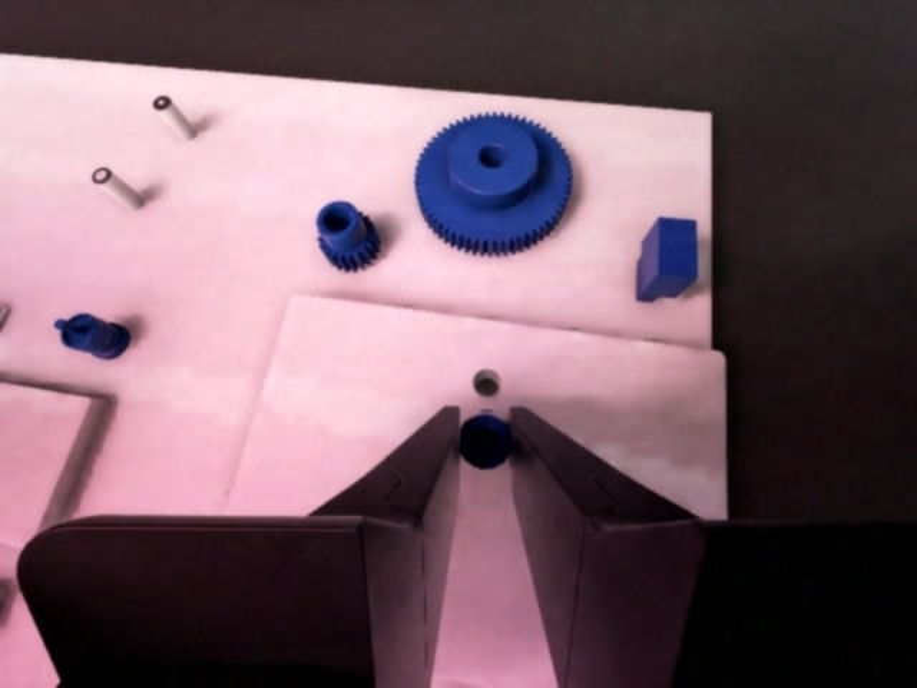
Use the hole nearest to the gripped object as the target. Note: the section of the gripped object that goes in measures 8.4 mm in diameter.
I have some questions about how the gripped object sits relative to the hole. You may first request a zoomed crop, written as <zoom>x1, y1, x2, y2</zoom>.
<zoom>400, 330, 590, 520</zoom>
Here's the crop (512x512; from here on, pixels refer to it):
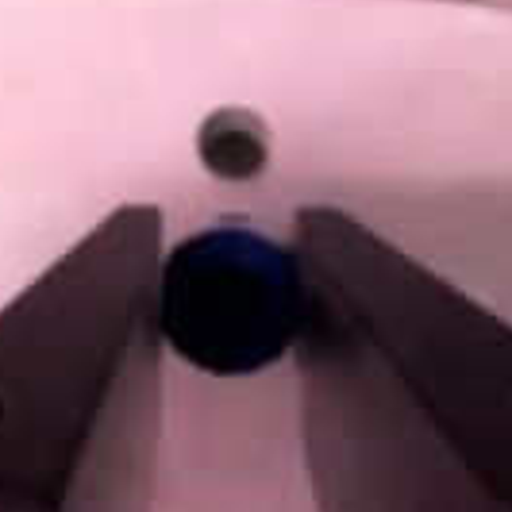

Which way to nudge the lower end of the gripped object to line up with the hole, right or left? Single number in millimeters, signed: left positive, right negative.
-0.6

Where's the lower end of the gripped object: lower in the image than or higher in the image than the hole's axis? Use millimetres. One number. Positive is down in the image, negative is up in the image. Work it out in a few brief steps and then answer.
Bottom at [232, 250], hole at [234, 141]
Gap along the axis ≈ 9.2 mm
Pushed straight in, it lands at [232, 259]
Its miss has a component of 117.6 px down in the image
Scale that way ≈ 8.27 px/mm
Offset = 117.6 / 8.27 = 14.2 mm
Answer: 14.2

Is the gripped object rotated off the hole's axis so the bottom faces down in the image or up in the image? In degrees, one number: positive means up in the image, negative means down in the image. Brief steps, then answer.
Bottom at [232, 250]
20 mm back along its center line: [231, 281]
If it were straight, that would be at [234, 225]
The difference has a component of 55.2 px down in the image
At about 10.76 px/mm, that's 55.2 / 10.76 = 5.1 mm
Its top leans asin(5.1 / 20) = 15° that way, so its bottom points up in the image
Answer: 15
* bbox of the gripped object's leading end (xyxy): [195, 213, 270, 287]
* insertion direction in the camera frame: [0.06, 0.29, 0.95]
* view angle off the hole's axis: 12 degrees
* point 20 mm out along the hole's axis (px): [236, 102]
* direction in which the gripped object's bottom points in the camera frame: [0.07, 0.04, 1.00]
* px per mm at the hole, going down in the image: 8.0
